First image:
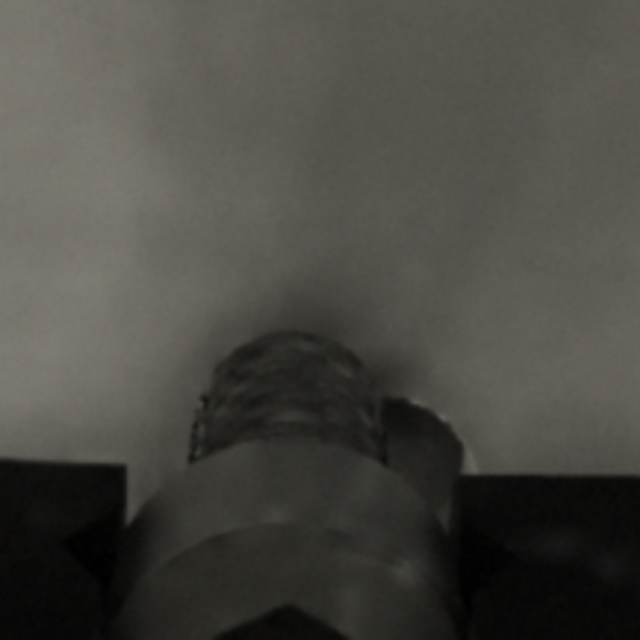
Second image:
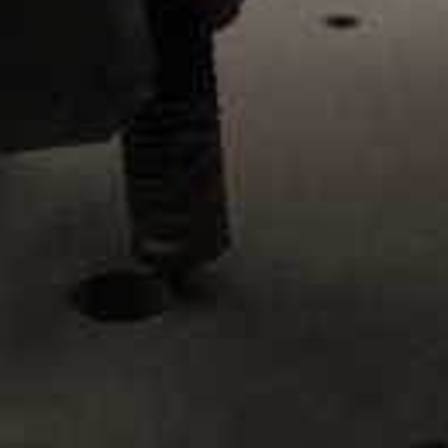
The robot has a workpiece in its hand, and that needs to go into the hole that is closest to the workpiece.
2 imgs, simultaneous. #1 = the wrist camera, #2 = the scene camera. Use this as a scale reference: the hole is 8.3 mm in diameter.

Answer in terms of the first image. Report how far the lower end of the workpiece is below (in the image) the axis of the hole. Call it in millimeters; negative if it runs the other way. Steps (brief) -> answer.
Leading end at (289, 423), hole at (384, 497)
Gap along the axis ≈ 3.0 mm
Pushed straight in, it lands at (290, 407)
Its miss has a component of 90.9 px up in the image
Scale that way ≈ 23.35 px/mm
Offset = 90.9 / 23.35 = 3.9 mm
Answer: -3.9
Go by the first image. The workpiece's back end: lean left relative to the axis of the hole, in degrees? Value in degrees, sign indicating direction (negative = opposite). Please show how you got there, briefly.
Leading end at (289, 423)
20 mm back along its center line: (283, 616)
If it were straight, that would be at (286, 554)
The difference has a component of 1.9 px left
At about 28.32 px/mm, that's 1.9 / 28.32 = 0.1 mm
Its back end leans asin(0.1 / 20) = 0° that way
Answer: 0
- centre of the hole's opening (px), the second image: (120, 295)
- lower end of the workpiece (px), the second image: (181, 248)
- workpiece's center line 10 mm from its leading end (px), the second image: (170, 138)
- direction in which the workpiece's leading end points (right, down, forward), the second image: [0.12, 0.90, 0.41]
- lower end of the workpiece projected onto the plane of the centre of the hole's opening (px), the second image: (181, 280)
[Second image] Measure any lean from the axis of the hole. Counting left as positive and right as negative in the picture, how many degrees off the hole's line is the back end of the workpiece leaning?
6°
